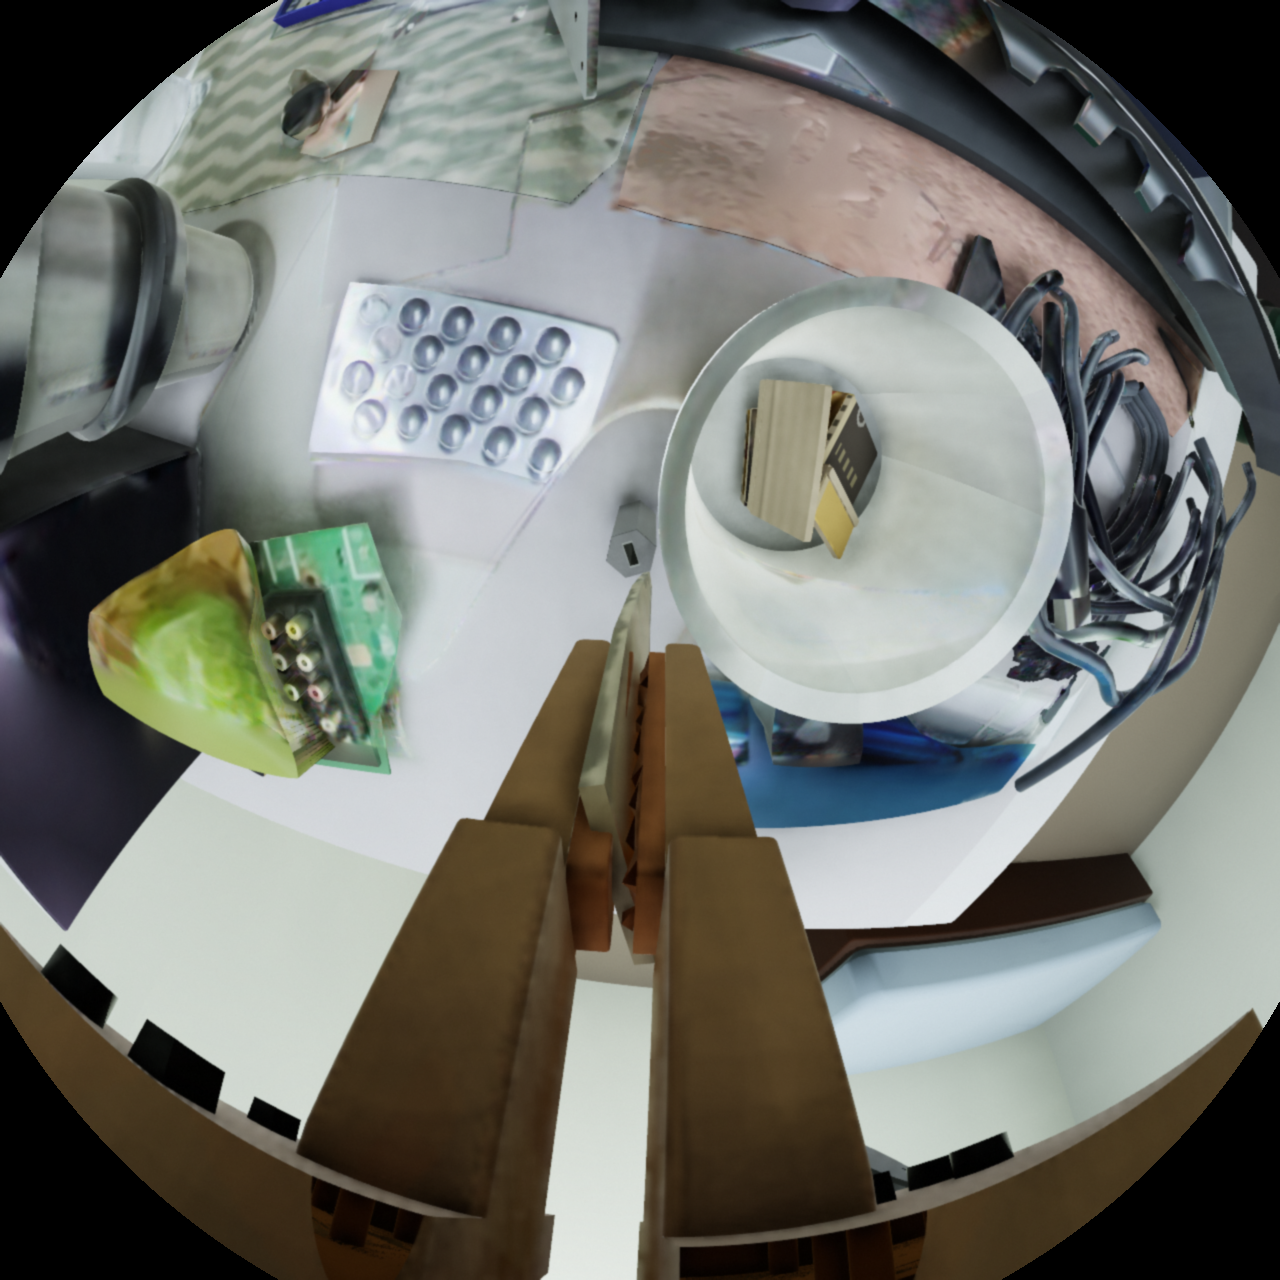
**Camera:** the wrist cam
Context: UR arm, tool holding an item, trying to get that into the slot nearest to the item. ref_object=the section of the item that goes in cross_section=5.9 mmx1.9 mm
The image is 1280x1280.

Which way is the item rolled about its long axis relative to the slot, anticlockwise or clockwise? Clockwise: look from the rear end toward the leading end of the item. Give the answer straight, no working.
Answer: Clockwise
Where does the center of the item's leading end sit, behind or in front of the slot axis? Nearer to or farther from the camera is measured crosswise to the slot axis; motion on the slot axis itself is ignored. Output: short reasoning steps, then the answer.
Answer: Leading end at x=646, y=574, slot at x=631, y=554
Gap along the axis ≈ 7.7 mm
Pushed straight in, it lands at x=646, y=564
Its miss has a component of 8.8 px away from the viewer
Scale that way ≈ 3.29 px/mm
Offset = 8.8 / 3.29 = 2.7 mm
Final answer: Behind
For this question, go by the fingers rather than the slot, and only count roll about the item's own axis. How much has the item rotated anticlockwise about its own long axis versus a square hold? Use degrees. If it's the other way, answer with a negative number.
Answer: 14
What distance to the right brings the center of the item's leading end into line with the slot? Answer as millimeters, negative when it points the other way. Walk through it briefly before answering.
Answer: Leading end at x=646, y=574, slot at x=631, y=554
Gap along the axis ≈ 7.7 mm
Pushed straight in, it lands at x=646, y=564
Its miss has a component of 16.7 px to the right
Scale that way ≈ 3.5 px/mm
Offset = 16.7 / 3.5 = 4.8 mm
Final answer: -4.8
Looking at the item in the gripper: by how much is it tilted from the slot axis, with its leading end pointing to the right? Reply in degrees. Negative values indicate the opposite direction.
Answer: 1
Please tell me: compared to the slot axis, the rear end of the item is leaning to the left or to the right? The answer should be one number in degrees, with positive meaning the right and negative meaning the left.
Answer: -1
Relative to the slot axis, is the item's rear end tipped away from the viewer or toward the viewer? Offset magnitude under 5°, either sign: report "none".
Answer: Toward
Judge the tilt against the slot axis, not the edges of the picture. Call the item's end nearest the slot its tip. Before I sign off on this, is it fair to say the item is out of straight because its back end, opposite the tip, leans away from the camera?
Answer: No
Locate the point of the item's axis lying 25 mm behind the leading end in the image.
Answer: x=643, y=596
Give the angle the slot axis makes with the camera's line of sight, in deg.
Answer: 19
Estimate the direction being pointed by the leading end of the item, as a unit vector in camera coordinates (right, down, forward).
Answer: [0.04, -0.33, 0.94]
